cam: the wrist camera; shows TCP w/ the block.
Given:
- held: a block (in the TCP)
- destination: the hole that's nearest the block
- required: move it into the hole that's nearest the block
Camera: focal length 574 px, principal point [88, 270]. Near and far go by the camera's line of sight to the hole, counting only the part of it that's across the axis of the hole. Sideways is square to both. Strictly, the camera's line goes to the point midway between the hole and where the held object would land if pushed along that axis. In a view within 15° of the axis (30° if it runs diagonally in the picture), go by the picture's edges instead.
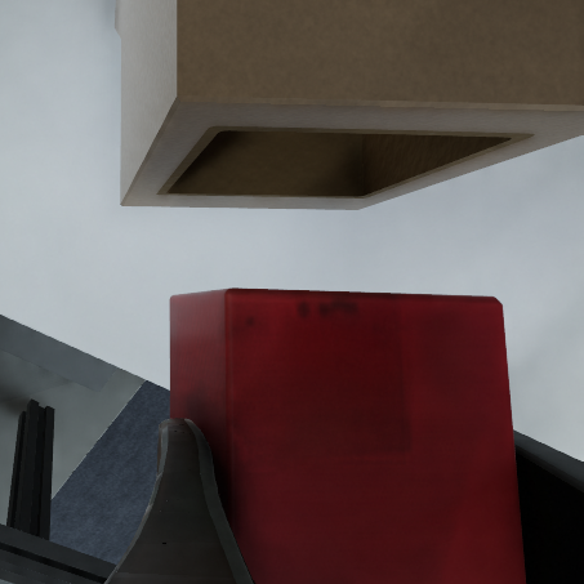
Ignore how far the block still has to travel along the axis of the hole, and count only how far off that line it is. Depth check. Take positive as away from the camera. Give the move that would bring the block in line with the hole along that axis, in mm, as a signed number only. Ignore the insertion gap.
+4.7
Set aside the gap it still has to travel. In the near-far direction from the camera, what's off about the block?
It's too near the camera.
